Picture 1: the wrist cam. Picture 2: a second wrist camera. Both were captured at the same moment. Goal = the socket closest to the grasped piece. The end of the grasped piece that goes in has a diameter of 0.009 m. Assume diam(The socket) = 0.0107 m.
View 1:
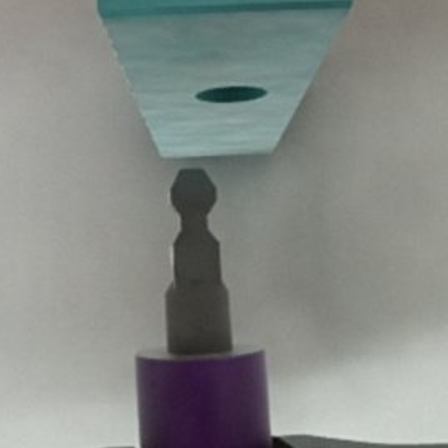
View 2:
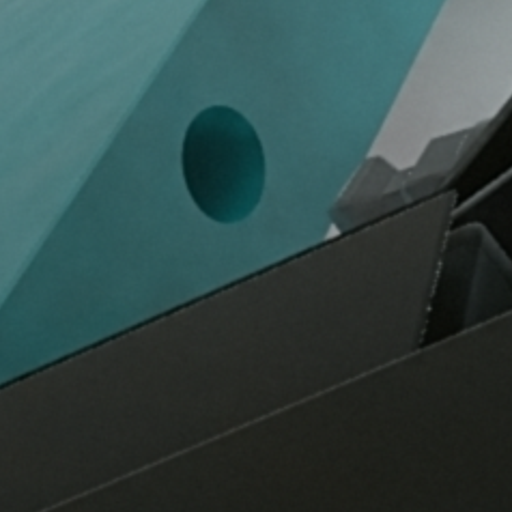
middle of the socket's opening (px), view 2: (224, 163)
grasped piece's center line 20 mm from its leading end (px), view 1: (198, 314)
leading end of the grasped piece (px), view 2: (342, 215)
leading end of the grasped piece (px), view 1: (190, 169)
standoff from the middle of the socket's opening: 11.1 mm
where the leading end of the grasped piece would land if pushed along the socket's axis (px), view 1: (187, 91)
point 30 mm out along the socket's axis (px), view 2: (490, 82)
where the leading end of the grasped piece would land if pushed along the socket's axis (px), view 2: (246, 242)
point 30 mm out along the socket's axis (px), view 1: (242, 302)
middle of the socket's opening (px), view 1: (231, 94)
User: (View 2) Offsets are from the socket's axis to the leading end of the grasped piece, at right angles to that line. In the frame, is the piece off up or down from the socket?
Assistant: down
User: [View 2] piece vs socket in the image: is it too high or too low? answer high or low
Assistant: low
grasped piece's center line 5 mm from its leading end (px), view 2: (386, 202)
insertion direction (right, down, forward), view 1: [-0.05, -0.97, 0.23]
